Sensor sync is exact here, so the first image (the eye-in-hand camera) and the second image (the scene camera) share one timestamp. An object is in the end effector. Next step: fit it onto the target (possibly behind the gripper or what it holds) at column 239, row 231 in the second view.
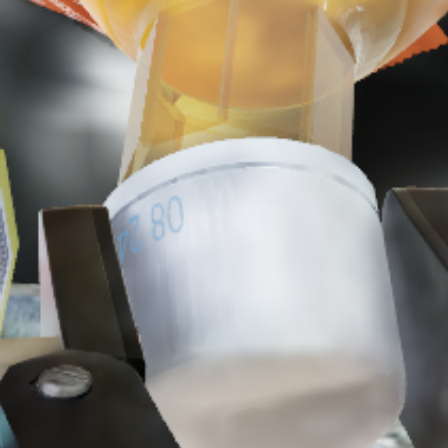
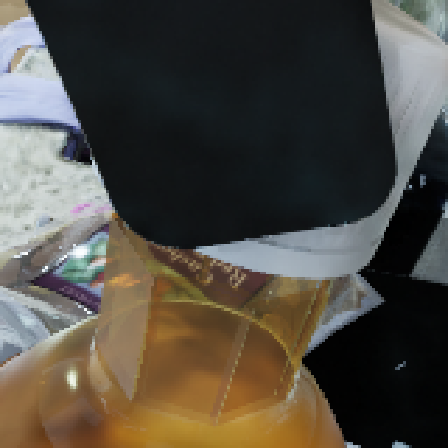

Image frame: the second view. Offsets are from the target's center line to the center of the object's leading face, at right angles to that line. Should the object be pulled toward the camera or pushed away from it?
pulled
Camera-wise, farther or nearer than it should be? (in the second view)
Farther
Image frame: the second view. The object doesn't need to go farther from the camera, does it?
No, it doesn't.
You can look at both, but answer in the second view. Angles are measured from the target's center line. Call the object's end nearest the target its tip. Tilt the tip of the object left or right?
Right
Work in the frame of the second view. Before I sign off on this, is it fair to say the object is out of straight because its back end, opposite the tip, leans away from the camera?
Yes
